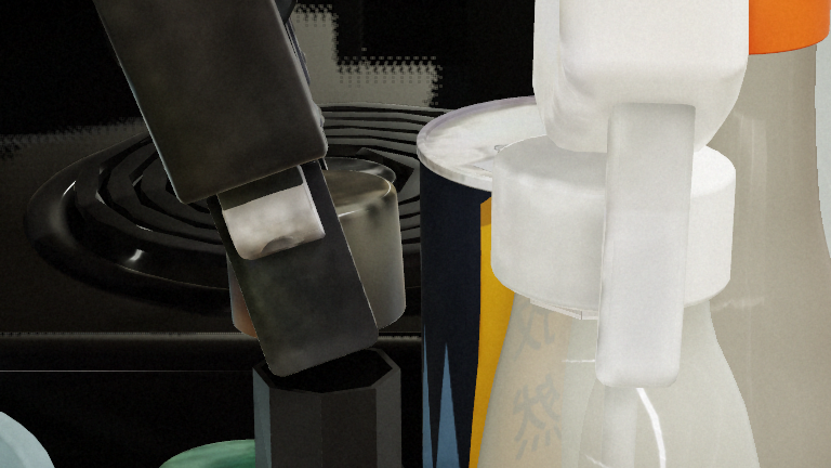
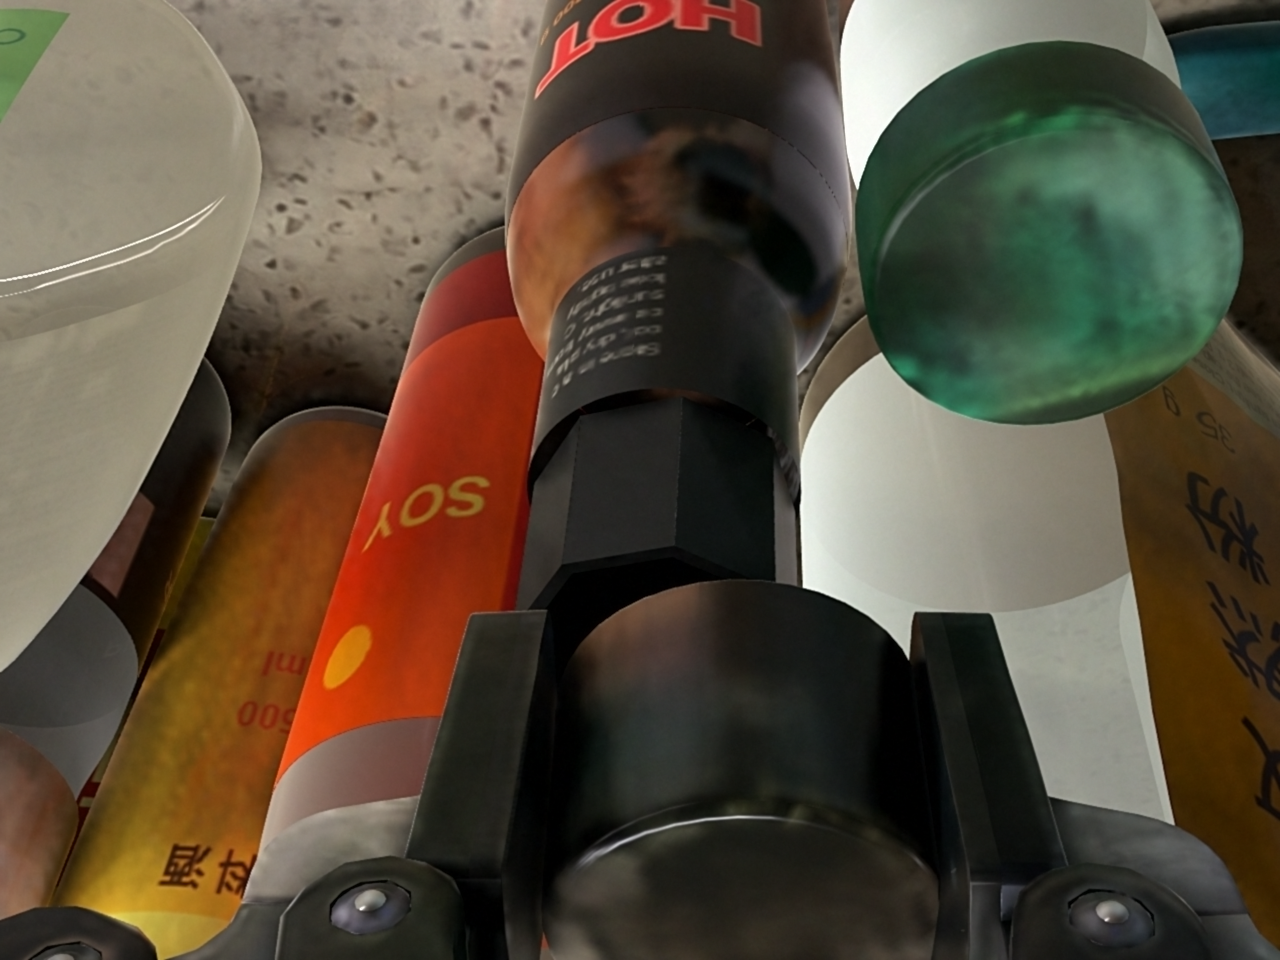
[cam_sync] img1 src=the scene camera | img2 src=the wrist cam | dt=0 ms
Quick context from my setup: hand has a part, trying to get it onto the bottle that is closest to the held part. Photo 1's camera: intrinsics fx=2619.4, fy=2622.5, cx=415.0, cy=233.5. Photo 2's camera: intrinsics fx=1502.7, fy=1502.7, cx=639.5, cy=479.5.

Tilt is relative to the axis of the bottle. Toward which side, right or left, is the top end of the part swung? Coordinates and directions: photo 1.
left
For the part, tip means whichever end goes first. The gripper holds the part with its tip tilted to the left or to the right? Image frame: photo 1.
The tip is tilted to the right.
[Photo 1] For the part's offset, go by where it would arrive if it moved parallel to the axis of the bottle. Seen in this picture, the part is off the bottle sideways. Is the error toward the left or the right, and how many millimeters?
Toward the left, 1.0 mm
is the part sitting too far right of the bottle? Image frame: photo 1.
no
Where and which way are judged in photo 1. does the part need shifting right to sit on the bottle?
yes
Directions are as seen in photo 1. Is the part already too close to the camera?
No
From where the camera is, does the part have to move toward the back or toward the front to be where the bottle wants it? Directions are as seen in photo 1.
front
